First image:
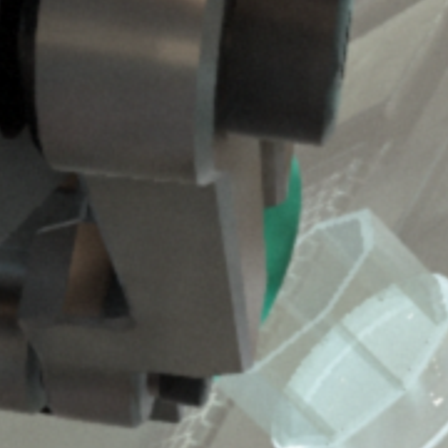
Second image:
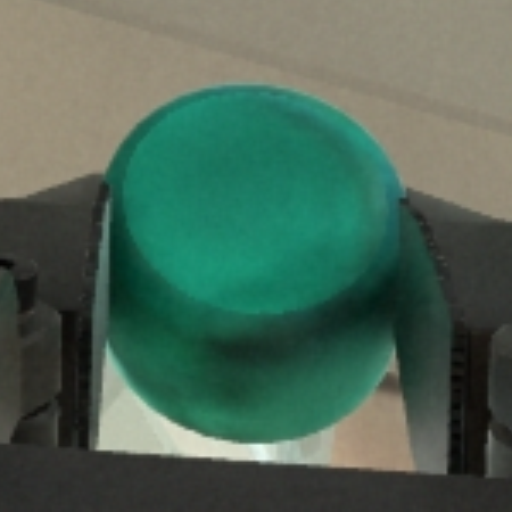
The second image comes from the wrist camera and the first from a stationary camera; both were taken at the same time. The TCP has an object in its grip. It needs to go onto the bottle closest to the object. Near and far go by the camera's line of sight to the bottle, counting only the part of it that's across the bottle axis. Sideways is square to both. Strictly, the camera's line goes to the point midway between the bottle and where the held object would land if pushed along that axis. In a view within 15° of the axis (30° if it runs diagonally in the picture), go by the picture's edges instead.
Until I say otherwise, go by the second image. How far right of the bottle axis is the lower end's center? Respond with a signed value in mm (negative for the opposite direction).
-3.3
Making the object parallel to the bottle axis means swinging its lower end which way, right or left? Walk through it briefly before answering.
Lower end at (246,305)
10 mm back along its center line: (251,246)
If it were straight, that would be at (289,254)
The difference has a component of 34.3 px left
At about 10.47 px/mm, that's 34.3 / 10.47 = 3.3 mm
Its tail end leans asin(3.3 / 10) = 19° that way, so its lower end points right
Answer: Left
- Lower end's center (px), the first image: (217,264)
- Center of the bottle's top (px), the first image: (289,292)
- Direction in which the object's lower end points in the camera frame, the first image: [0.84, 0.32, 0.43]
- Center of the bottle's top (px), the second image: (232,375)
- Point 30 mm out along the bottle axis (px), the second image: (364,219)
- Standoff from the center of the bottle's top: 7.8 mm
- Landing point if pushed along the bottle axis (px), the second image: (215,344)
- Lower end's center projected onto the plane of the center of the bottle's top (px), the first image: (264,311)
